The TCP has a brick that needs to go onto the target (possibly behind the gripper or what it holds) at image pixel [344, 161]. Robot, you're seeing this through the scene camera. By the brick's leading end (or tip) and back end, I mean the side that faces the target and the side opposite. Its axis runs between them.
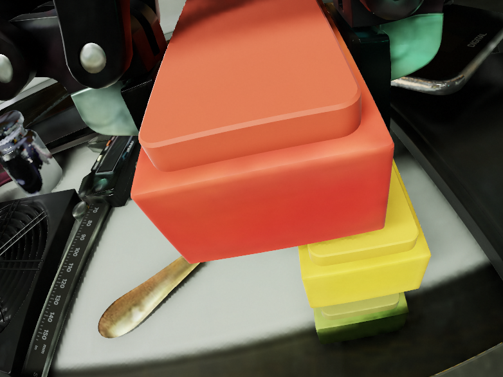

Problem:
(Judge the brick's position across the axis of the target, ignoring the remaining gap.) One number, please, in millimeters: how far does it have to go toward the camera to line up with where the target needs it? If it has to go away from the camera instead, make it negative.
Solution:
-9.4 mm
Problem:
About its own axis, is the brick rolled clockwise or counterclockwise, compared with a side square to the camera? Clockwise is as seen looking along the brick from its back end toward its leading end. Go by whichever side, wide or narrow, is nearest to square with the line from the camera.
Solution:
Clockwise
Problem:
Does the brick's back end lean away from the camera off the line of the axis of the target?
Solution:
No
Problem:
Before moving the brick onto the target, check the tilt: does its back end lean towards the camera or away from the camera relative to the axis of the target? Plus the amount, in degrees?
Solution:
Towards, 5°
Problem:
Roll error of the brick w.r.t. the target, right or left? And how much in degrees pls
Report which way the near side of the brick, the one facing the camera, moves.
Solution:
Right, 2°
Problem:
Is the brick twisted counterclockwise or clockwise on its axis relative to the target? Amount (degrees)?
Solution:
Counterclockwise, 2°
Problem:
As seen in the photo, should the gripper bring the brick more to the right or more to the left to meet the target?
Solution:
It should bring it more to the right.
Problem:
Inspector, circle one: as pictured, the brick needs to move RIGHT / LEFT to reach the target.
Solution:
Right
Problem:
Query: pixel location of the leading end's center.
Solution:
(268, 116)
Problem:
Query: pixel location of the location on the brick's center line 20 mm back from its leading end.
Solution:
(248, 34)
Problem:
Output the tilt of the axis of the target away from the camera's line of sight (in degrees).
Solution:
46°
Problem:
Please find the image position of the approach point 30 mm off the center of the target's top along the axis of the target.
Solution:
(338, 66)
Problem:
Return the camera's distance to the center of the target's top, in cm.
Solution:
9.6 cm
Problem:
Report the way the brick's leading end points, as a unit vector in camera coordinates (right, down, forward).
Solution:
[0.11, 0.61, 0.78]
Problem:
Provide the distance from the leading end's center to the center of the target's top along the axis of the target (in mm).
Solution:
25.1 mm
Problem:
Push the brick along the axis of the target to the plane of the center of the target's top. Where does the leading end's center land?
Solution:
(286, 194)
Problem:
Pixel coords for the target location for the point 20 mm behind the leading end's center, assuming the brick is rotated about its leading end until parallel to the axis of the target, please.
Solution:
(249, 30)
